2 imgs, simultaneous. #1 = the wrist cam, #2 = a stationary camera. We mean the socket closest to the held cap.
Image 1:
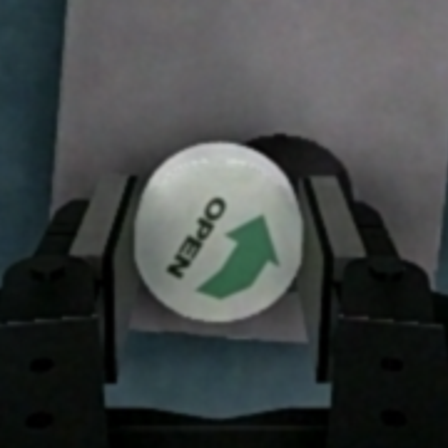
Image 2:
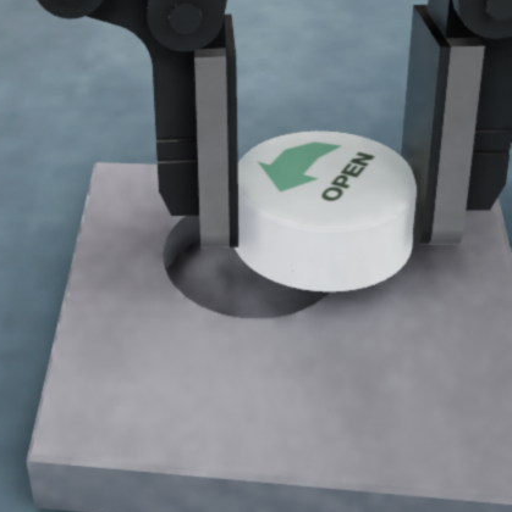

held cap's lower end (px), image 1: (218, 220)
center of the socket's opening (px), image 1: (279, 214)
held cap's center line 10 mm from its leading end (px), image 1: (218, 236)
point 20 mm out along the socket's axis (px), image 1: (287, 236)
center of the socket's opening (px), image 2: (251, 254)
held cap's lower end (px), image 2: (320, 236)
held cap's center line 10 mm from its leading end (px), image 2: (322, 192)
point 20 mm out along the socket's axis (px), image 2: (253, 171)
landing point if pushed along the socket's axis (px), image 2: (319, 251)
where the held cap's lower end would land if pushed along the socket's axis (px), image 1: (218, 217)

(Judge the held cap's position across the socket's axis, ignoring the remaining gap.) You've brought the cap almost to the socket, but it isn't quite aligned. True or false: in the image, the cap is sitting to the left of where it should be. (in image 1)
True

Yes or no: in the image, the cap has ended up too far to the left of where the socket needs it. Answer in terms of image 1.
Yes

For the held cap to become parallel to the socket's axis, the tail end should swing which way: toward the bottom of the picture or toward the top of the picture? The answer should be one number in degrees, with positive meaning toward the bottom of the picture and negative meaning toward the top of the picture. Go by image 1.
-6

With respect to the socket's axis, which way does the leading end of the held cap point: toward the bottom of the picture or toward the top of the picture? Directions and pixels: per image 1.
up

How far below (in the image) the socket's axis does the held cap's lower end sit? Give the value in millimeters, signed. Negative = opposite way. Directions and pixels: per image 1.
0.4

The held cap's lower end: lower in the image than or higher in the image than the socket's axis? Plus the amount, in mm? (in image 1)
lower, 0.4 mm

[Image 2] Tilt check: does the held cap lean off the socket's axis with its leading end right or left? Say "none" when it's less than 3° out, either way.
none
